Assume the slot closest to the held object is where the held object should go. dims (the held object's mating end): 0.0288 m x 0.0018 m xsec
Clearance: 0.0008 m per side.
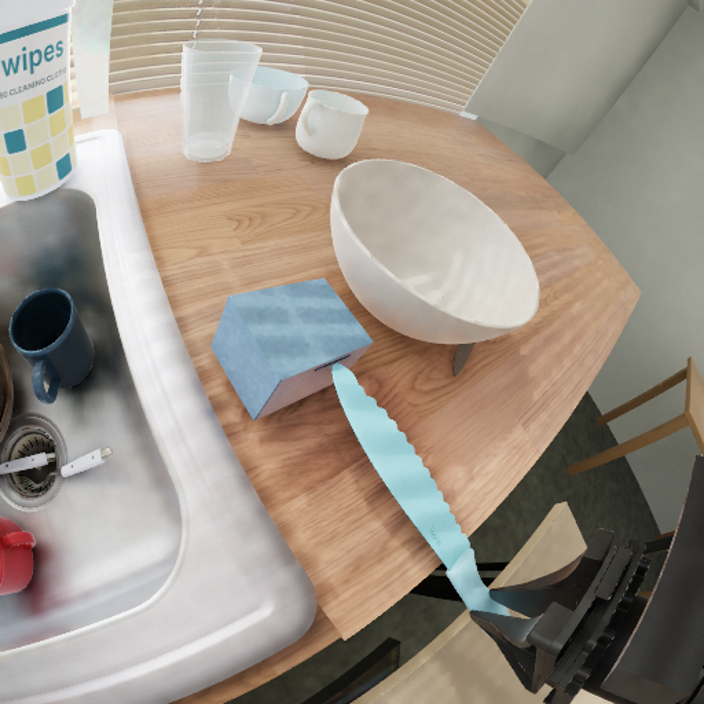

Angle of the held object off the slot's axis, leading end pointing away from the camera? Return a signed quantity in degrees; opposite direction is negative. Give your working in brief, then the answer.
If it were straight, the held object would be seen about 76° from end-on
It's seen about 90° from end-on
Its back end leans 90 - 76 = 14° away from the camera, so its leading end points toward the camera
Answer: -14
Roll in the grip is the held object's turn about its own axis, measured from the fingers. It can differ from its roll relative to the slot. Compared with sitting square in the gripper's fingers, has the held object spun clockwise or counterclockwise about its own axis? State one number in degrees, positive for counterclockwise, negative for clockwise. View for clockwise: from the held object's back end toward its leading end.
-23
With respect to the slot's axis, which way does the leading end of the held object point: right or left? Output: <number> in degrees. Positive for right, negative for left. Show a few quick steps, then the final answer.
Leading end at (334, 364)
50 mm back along its center line: (378, 436)
If it were straight, that would be at (386, 435)
The difference has a component of 7.6 px left
At about 1.75 px/mm, that's 7.6 / 1.75 = 4.3 mm
Its back end leans asin(4.3 / 50) = 5° that way, so its leading end points right
Answer: 5
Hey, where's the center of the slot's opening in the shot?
(333, 362)
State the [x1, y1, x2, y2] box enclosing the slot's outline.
[314, 354, 350, 371]
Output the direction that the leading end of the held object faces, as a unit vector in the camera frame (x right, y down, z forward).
[-0.51, -0.86, 0.01]
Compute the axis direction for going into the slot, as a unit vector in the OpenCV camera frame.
[-0.58, -0.78, 0.23]
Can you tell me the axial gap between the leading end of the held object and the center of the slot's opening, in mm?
1.2 mm
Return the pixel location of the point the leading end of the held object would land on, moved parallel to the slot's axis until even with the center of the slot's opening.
(333, 362)
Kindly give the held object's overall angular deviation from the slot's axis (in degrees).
14°
